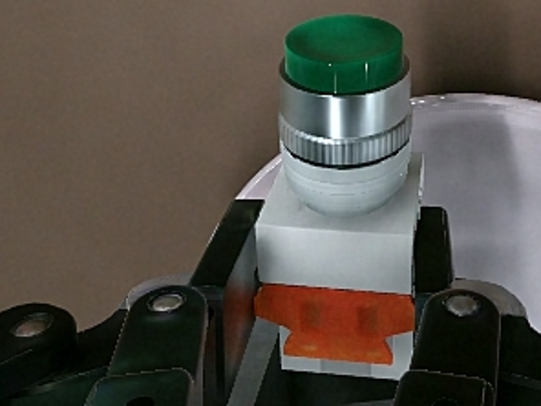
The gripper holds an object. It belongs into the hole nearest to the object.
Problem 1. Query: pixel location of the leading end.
(349, 356)

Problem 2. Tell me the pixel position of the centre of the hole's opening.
(333, 360)

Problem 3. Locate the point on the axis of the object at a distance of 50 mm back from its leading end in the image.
(346, 175)

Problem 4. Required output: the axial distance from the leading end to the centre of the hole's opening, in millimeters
11.0 mm

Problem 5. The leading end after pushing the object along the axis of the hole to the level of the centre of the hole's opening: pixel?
(357, 397)

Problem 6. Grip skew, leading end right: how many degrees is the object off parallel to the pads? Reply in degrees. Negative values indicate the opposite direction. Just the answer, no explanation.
-1

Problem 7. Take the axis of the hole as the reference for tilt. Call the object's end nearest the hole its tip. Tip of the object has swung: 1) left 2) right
1

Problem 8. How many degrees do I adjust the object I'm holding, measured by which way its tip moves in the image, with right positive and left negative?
7°

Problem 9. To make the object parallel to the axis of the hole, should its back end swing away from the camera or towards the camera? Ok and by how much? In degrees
away, 11 degrees

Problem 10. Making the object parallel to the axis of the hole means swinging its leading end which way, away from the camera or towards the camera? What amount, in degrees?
towards, 11 degrees

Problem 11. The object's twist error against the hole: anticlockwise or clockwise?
The twist error is clockwise.

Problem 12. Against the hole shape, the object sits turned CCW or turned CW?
CW

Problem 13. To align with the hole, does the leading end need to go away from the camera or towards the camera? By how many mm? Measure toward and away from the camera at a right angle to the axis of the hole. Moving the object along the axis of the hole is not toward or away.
away, 14.7 mm

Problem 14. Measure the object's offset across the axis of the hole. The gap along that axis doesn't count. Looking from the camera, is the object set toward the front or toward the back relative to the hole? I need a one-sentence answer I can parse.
It is set toward the front.

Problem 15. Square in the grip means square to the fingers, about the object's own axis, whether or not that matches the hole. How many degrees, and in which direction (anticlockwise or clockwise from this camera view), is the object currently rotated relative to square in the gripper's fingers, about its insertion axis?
6°, clockwise

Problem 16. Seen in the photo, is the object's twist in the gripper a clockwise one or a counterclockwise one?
It's a clockwise twist.
